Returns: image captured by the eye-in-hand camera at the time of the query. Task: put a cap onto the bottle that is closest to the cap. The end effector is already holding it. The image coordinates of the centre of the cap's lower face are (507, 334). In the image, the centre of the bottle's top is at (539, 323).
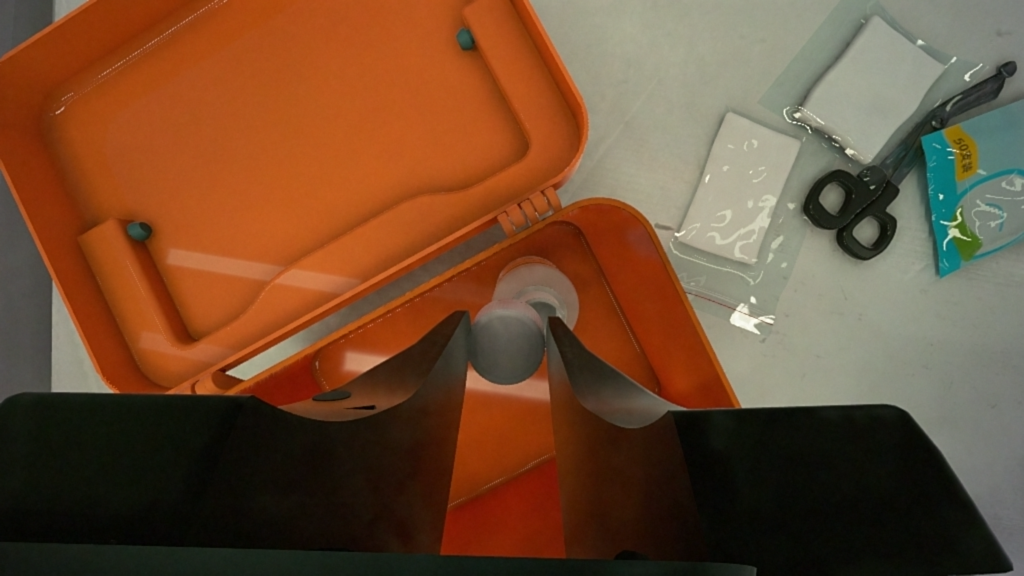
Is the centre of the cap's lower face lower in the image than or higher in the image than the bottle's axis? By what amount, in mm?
higher, 0.3 mm
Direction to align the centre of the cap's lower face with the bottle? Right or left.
right
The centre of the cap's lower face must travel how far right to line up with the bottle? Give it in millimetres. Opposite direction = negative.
13.4
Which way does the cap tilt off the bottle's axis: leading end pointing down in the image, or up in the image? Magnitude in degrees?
0 degrees
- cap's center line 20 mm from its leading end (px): (505, 348)
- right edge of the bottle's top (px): (566, 323)
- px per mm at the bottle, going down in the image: 2.3
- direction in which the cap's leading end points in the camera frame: [0.03, -0.13, 0.99]
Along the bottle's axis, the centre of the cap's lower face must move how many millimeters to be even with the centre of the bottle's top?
Unclear from nearly end-on: about 5 to 25 mm. A side view would help.
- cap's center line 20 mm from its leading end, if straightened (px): (507, 348)
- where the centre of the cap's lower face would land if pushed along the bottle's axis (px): (508, 323)
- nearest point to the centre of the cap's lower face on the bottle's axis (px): (542, 334)
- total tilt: 2 degrees
